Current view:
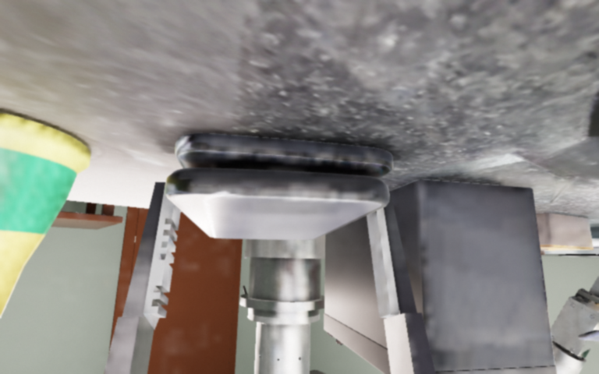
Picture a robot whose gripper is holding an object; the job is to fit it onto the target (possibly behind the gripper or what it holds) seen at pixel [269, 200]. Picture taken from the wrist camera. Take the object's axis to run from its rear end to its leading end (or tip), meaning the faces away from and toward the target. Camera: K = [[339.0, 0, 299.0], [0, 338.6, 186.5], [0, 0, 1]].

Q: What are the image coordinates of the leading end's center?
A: (270, 208)
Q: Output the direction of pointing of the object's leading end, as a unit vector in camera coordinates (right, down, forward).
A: [0.01, -0.97, 0.24]
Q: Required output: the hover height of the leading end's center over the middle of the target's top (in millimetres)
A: 5 mm
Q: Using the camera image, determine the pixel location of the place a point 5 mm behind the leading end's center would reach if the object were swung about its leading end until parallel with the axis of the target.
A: (269, 218)
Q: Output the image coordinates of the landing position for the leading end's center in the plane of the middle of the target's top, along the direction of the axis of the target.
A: (270, 198)
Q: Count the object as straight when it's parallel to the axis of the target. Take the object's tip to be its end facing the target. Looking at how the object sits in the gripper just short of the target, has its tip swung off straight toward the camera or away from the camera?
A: Its tip has swung 2° away from the camera.
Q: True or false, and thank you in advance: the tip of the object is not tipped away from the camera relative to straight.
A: False
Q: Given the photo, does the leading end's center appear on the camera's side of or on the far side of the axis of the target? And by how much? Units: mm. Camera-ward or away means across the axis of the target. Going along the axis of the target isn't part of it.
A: Hard to tell from this view: probably between 12 mm to the camera's side and 2 mm to the far side. A closer look or another angle would help.
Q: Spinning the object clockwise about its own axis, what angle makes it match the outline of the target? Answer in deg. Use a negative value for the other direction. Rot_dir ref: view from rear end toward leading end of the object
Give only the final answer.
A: 2
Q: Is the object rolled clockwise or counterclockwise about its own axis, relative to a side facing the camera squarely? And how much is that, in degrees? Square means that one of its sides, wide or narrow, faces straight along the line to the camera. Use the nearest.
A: Clockwise, 3°
